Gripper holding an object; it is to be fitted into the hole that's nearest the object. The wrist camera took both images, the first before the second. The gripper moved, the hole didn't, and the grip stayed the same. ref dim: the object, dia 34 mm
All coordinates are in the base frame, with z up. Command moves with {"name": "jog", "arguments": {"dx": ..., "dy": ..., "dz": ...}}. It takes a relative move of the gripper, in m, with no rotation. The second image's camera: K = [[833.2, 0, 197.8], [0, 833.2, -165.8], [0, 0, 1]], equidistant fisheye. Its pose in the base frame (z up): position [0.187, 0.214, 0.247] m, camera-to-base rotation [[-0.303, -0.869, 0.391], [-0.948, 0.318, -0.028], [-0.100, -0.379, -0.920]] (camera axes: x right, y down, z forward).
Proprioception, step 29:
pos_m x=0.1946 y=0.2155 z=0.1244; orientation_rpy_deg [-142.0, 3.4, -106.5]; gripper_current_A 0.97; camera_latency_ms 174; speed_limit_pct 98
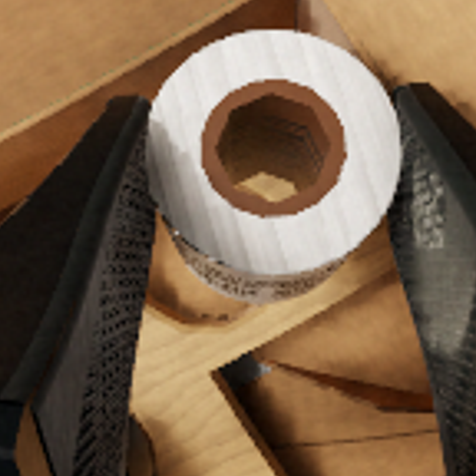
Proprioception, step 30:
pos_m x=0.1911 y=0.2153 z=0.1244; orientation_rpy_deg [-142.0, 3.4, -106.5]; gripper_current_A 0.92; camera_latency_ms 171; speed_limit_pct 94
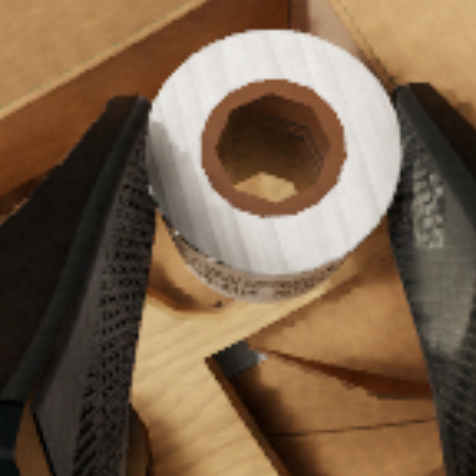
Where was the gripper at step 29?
x=0.1946 y=0.2155 z=0.1244
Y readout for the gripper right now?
0.2153 m
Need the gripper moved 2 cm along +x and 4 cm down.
{"name": "jog", "arguments": {"dx": 0.0200, "dy": 0.0000, "dz": -0.0400}}
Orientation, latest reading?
[-142.0, 3.4, -106.5]
